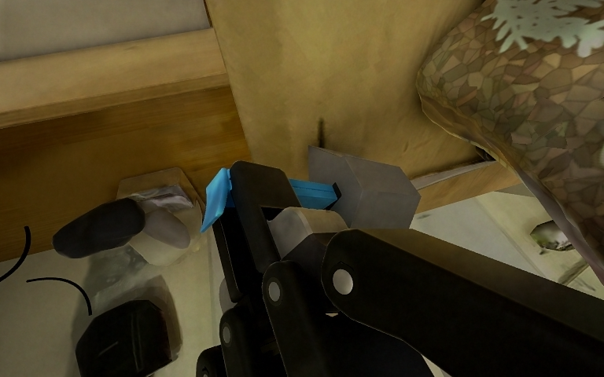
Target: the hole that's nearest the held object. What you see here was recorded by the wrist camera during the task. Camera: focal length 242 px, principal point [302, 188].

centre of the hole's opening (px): [331, 197]
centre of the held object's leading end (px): [325, 198]
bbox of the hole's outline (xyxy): [321, 181, 342, 212]
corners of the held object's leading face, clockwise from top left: [314, 198], [332, 184], [338, 199], [319, 212]
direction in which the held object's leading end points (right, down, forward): [0.71, 0.09, 0.70]
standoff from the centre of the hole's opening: 3 mm
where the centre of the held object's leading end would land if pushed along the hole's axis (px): [331, 199]
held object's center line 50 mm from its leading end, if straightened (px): [221, 190]
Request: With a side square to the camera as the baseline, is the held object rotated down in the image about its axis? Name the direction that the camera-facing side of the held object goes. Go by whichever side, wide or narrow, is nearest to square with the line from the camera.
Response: no
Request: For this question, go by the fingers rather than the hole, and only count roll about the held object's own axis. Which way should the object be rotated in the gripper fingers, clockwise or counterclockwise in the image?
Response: Counterclockwise
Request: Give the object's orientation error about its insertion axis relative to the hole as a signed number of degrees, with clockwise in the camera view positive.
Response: 8.2°
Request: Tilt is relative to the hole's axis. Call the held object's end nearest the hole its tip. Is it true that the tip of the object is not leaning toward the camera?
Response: Yes
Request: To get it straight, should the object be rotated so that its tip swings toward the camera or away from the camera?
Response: Toward the camera
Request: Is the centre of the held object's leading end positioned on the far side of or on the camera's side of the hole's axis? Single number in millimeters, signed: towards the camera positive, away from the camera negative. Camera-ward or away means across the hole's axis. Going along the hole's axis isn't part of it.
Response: 0
